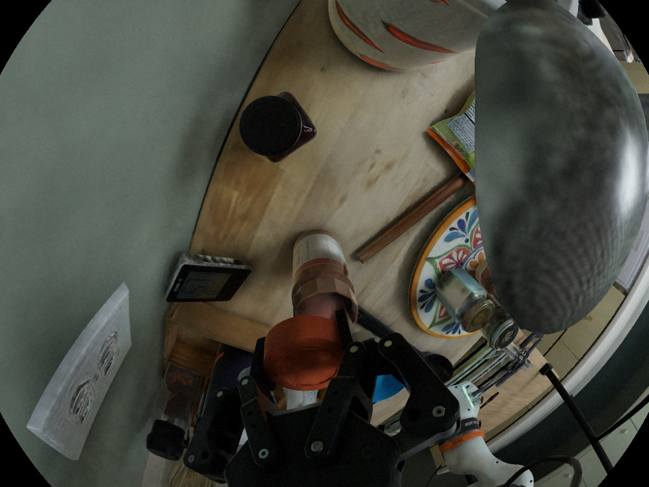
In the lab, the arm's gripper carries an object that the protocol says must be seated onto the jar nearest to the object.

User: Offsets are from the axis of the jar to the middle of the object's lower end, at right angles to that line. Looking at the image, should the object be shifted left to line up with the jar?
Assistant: No
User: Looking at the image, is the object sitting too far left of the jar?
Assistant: Yes
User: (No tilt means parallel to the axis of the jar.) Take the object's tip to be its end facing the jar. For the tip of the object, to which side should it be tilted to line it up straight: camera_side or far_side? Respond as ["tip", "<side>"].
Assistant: ["tip", "camera_side"]
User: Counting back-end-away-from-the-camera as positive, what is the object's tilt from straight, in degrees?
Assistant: -3 degrees
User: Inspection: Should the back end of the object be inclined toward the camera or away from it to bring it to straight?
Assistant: The back end should be inclined 3° away from the camera.
